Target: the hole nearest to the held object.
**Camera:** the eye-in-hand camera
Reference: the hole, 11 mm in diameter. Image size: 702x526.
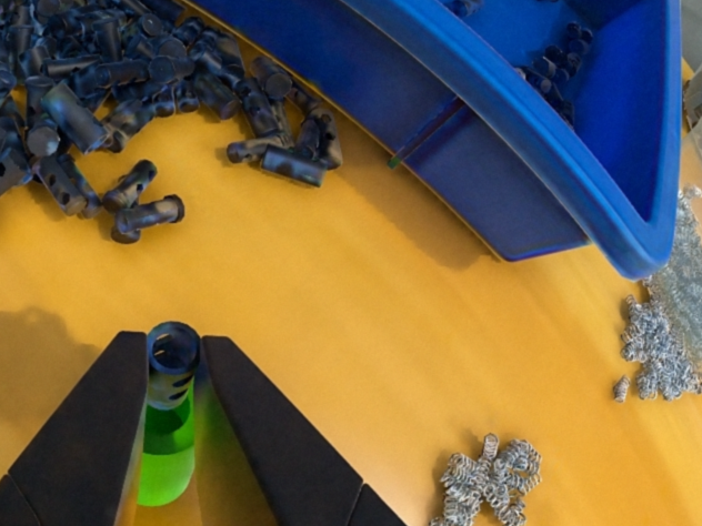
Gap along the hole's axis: 4 mm
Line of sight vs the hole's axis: 26°
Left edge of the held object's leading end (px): [139, 383]

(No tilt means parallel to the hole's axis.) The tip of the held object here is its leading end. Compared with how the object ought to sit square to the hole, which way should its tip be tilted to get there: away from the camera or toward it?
Toward it
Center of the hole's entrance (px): [159, 406]

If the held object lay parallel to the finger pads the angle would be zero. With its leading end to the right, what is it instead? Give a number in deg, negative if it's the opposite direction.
0
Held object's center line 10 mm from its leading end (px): [168, 367]
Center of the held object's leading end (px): [163, 387]
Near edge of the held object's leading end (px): [160, 410]

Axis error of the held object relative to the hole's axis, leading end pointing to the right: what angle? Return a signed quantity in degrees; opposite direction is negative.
-2

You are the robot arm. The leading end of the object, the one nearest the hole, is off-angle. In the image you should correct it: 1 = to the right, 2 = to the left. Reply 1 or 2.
1
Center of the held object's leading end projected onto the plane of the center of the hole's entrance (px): [162, 397]
